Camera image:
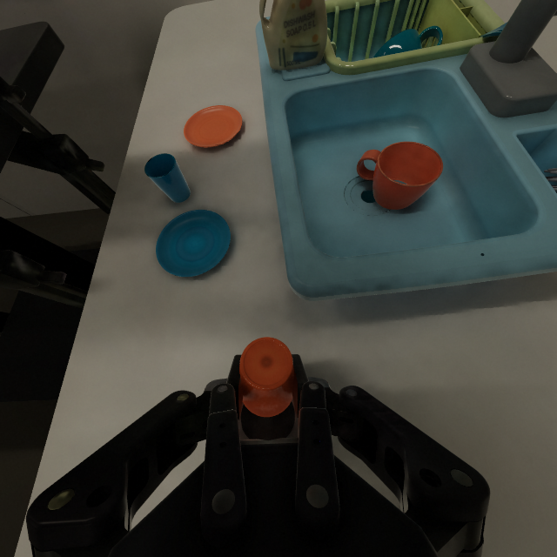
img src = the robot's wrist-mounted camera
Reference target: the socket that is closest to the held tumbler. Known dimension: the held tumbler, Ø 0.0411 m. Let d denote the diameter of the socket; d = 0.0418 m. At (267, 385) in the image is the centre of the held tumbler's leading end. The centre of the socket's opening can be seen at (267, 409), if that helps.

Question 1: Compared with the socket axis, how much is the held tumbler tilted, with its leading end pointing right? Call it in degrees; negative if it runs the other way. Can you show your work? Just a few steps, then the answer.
Leading end at (267, 385)
50 mm back along its center line: (266, 362)
If it were straight, that would be at (266, 360)
The difference has a component of 0.1 px right
At about 1.72 px/mm, that's 0.1 / 1.72 = 0.1 mm
Its tail end leans asin(0.1 / 50) = 0° that way
Answer: 0
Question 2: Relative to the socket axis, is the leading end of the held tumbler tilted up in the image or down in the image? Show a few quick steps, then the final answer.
Leading end at (267, 385)
50 mm back along its center line: (266, 362)
If it were straight, that would be at (266, 360)
The difference has a component of 2.8 px down in the image
At about 1.71 px/mm, that's 2.8 / 1.71 = 1.6 mm
Its tail end leans asin(1.6 / 50) = 2° that way, so its leading end points up in the image
Answer: Up
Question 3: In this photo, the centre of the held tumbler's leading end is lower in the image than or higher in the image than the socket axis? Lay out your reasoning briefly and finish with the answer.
Leading end at (267, 385), socket at (267, 409)
Gap along the axis ≈ 2.3 mm
Pushed straight in, it lands at (267, 386)
Its miss has a component of 23.0 px up in the image
Scale that way ≈ 1.49 px/mm
Offset = 23.0 / 1.49 = 15.4 mm
Answer: Higher
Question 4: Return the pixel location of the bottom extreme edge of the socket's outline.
(266, 445)
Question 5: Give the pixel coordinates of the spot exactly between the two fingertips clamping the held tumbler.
(267, 366)
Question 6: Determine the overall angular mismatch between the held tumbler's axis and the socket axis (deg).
2°
